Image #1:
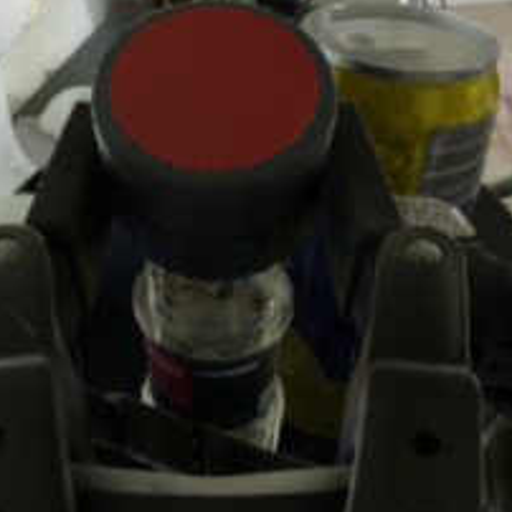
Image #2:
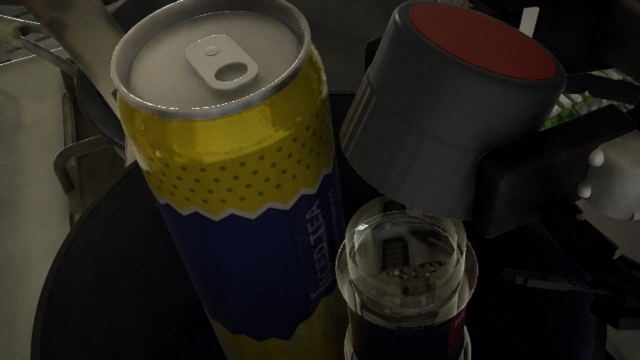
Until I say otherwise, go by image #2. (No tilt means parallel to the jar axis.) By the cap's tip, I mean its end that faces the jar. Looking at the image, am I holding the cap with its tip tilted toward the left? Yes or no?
Yes

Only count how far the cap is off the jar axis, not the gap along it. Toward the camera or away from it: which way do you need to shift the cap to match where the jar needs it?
Toward

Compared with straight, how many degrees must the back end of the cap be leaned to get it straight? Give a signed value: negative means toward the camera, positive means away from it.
-13.9°

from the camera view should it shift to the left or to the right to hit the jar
to the left

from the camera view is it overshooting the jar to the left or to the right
to the right
